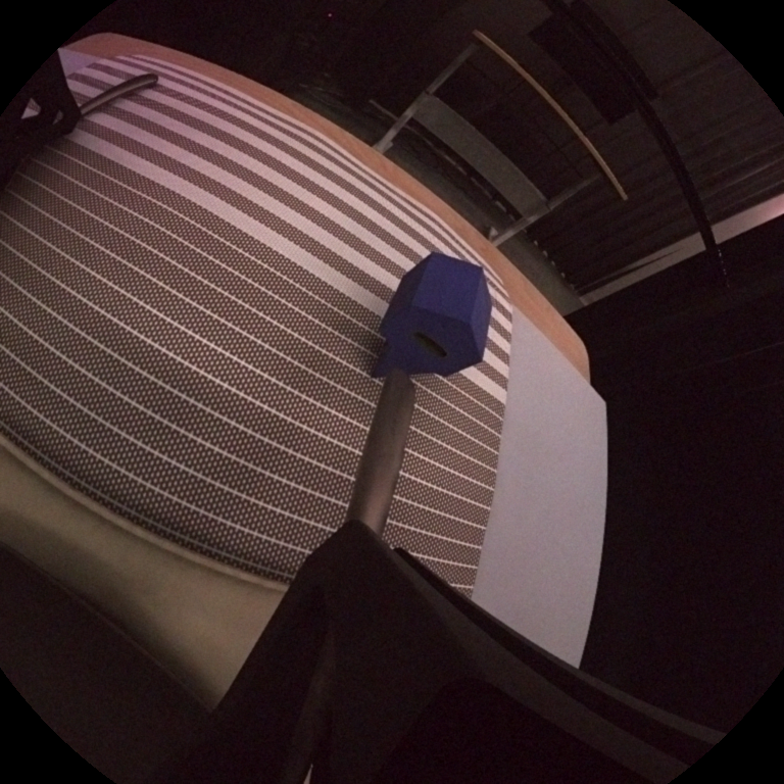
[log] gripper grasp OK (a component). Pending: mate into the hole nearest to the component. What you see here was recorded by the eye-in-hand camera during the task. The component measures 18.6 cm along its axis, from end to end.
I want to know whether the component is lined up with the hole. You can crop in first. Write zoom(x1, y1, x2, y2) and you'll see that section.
zoom(260, 270, 480, 490)
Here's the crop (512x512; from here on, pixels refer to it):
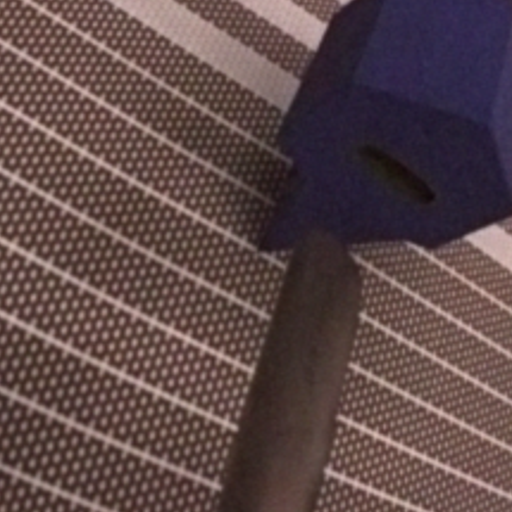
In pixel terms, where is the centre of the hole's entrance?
(397, 175)
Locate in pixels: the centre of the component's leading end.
(335, 244)
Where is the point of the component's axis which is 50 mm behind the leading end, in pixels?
(274, 467)
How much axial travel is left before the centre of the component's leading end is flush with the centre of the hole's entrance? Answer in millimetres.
17.8 mm
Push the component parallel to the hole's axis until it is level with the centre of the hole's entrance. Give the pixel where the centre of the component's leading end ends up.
(365, 161)
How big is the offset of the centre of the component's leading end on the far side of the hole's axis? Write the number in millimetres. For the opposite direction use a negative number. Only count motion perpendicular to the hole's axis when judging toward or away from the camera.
-0.9
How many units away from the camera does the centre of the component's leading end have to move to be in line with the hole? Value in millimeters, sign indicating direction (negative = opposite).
+0.9
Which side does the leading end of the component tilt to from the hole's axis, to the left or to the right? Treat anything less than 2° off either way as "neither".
left
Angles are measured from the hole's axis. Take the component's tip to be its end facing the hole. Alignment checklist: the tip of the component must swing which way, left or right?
right
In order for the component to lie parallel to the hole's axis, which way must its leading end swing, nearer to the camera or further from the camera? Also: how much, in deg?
nearer, 29°
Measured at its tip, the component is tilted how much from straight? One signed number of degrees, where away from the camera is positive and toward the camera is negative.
+29°
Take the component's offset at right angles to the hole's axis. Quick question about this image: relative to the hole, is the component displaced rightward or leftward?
It's displaced leftward.
